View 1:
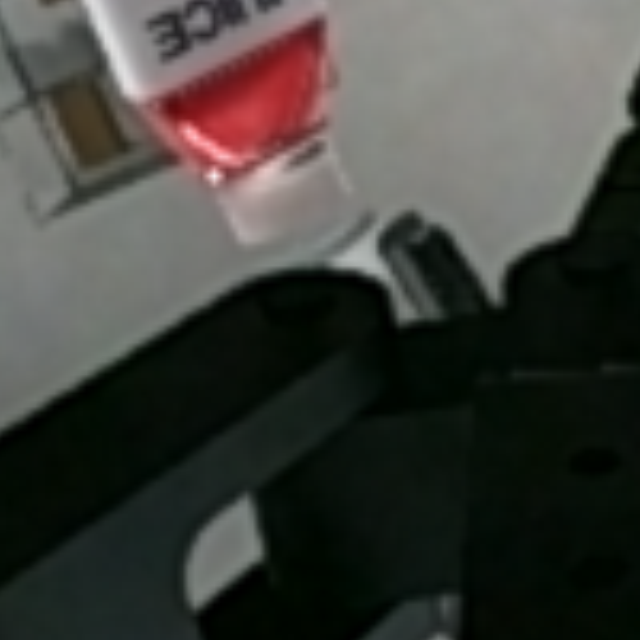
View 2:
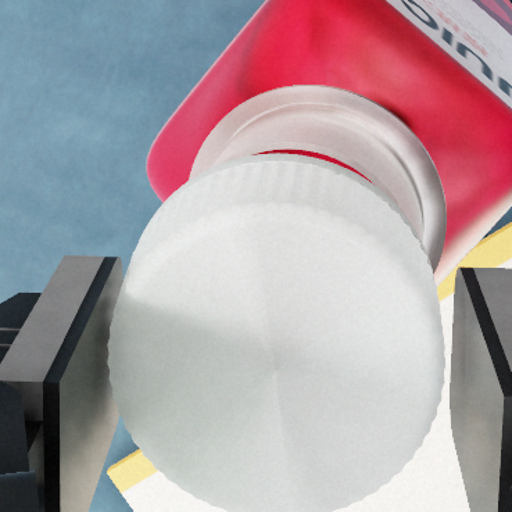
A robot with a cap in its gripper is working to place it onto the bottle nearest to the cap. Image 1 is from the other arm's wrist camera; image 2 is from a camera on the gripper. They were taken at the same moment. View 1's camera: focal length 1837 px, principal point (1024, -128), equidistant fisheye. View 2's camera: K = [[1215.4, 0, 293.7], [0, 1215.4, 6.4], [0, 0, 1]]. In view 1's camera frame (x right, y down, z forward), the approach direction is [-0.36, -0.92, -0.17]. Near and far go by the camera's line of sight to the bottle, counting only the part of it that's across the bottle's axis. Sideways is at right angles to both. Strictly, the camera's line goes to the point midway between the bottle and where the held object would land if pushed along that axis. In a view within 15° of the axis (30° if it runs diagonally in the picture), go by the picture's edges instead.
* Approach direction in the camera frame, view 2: [0.15, -0.17, 0.97]
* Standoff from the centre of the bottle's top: 9.7 mm
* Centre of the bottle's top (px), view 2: (294, 261)
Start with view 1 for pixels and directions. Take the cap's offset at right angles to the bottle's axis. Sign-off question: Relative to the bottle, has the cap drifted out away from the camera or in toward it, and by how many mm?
Out away from the camera, 1.7 mm
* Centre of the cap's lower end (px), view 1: (312, 244)
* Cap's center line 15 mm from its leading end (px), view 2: (278, 355)
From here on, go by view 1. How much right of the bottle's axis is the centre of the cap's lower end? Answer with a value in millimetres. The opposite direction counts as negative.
0.6
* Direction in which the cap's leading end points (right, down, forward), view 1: [-0.47, -0.86, -0.17]
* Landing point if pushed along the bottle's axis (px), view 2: (292, 273)
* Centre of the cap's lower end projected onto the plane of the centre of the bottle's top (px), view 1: (297, 214)
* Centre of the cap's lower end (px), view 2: (282, 302)
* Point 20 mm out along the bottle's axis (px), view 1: (326, 279)
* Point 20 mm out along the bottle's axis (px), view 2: (271, 322)
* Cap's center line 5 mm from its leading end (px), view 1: (321, 259)
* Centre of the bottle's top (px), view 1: (295, 216)
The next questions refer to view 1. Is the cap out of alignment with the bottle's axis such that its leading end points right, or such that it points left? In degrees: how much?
Left, 7°
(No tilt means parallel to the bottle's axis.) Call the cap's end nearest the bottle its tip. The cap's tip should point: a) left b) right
b
